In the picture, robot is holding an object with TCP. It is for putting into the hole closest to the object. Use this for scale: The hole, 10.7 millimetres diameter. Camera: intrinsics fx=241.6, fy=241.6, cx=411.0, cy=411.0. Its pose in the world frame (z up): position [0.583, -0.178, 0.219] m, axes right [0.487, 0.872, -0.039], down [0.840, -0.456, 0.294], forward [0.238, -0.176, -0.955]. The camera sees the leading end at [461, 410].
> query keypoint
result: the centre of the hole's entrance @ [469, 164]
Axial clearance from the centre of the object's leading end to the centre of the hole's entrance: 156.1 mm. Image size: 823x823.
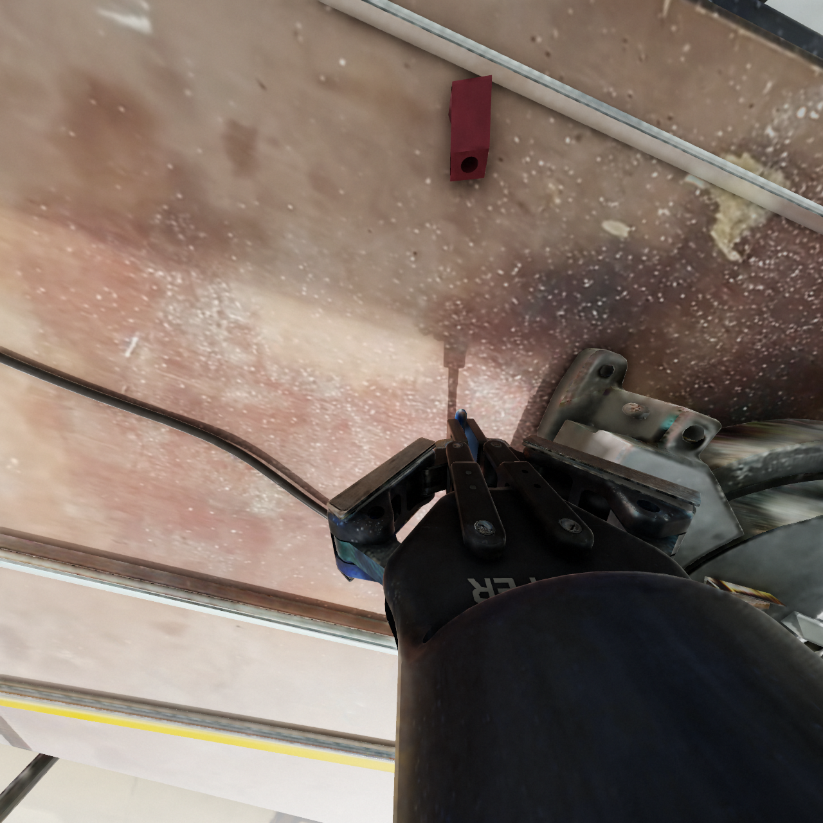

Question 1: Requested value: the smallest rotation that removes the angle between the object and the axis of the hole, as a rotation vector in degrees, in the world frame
[-12, -22, -1]

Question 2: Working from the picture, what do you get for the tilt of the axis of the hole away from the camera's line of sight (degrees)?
48

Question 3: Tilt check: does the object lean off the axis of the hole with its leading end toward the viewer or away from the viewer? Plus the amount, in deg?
25 degrees toward

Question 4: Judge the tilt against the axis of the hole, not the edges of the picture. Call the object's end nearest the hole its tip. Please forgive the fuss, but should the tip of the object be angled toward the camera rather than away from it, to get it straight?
No

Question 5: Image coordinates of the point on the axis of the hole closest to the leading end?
[461, 410]

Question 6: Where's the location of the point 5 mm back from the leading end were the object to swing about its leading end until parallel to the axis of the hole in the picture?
[461, 417]

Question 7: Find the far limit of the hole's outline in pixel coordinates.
[469, 172]

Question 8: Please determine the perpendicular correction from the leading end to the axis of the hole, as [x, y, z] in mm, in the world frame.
[0.1, 0.1, 0.0]

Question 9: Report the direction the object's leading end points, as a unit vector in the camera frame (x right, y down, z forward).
[-0.02, -0.88, -0.48]

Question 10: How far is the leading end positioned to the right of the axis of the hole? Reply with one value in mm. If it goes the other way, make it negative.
0

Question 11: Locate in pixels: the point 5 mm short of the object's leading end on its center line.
[461, 416]

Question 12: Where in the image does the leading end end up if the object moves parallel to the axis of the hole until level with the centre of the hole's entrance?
[469, 164]
